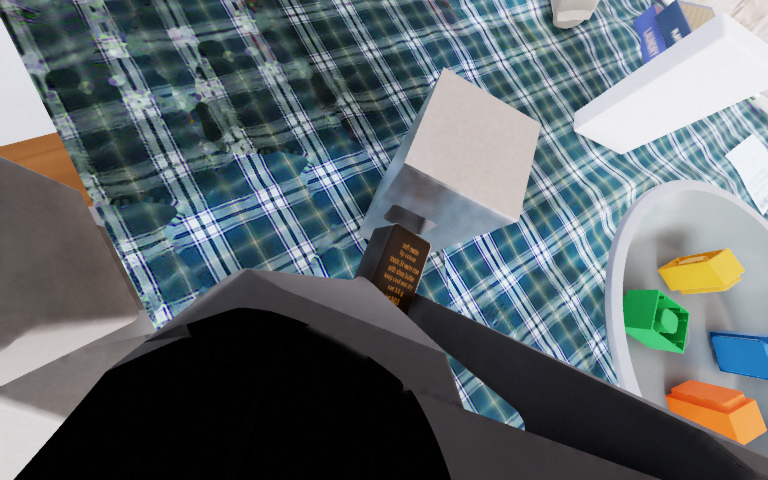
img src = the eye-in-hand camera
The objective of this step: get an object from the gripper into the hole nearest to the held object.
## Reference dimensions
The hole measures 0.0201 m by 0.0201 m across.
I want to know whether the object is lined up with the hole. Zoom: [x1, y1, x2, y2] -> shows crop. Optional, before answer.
[350, 190, 490, 330]
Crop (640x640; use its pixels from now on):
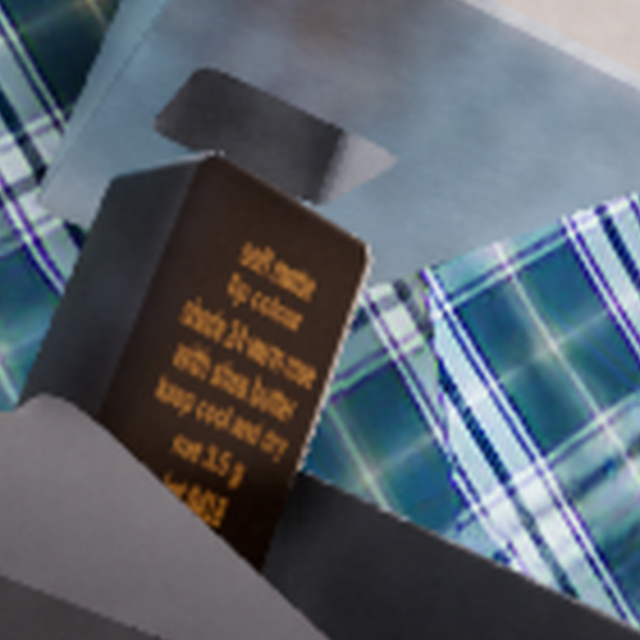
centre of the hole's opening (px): (266, 142)
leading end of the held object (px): (241, 203)
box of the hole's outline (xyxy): [146, 62, 405, 208]
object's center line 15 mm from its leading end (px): (183, 356)
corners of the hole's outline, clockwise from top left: (202, 62), (405, 159), (318, 208), (146, 128)
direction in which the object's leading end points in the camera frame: [0.36, -0.89, 0.27]
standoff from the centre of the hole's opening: 7.9 mm
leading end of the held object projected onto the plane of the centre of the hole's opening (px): (270, 128)
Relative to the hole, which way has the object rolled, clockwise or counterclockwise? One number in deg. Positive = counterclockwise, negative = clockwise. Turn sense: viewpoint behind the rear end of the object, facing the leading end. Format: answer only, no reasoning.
-17
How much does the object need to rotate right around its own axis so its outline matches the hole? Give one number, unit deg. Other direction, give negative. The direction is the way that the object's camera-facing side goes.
-17
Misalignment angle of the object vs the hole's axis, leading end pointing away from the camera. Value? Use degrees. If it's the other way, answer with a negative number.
-1
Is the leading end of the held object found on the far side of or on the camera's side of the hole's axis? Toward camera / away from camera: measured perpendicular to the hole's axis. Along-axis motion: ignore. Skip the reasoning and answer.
camera's side
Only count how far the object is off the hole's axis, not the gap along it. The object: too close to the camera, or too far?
Too close
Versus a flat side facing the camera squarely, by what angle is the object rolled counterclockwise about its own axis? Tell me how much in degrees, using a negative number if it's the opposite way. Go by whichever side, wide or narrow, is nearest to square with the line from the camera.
-30
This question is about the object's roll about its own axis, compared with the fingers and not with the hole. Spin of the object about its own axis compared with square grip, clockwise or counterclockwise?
clockwise
